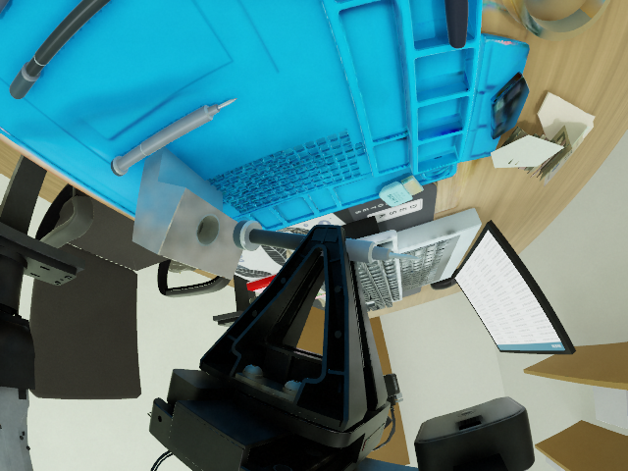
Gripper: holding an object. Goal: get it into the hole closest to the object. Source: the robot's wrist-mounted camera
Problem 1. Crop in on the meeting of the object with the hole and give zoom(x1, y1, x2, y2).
zoom(160, 160, 330, 330)
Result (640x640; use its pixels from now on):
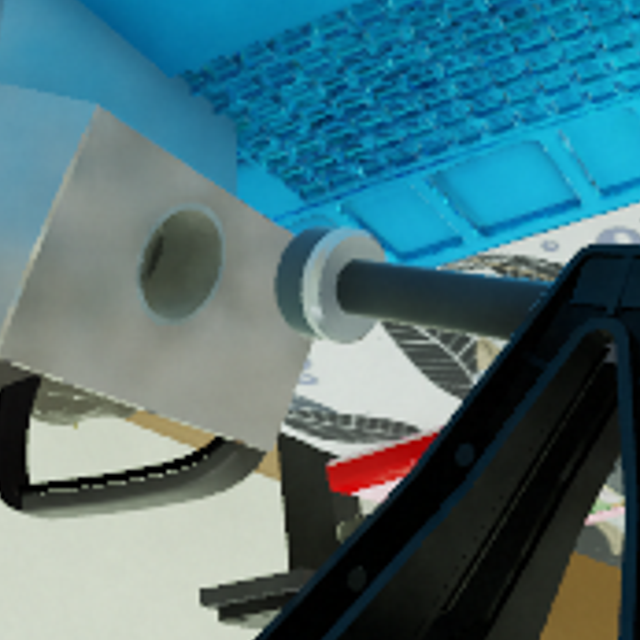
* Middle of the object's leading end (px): (312, 281)
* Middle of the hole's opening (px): (182, 265)
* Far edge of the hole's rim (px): (217, 276)
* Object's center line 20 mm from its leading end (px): (412, 295)
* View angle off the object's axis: 45°
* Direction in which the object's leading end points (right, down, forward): [-0.85, -0.10, 0.51]
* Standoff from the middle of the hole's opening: 24.2 mm
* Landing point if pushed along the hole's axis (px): (201, 246)

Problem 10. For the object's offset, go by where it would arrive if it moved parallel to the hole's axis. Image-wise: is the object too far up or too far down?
Too far up

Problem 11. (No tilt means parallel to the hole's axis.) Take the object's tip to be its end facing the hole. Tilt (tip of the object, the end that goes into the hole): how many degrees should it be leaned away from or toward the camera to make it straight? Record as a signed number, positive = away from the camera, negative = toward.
-9°

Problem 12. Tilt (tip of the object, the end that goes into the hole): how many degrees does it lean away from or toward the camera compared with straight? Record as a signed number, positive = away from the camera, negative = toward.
9°

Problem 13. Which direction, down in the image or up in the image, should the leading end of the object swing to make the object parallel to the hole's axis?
Up

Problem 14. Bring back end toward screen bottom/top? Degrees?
Toward screen bottom, 6°

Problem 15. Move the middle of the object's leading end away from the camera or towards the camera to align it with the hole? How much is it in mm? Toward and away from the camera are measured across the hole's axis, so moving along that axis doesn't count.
3.1 mm towards

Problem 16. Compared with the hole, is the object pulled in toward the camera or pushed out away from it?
Pushed out
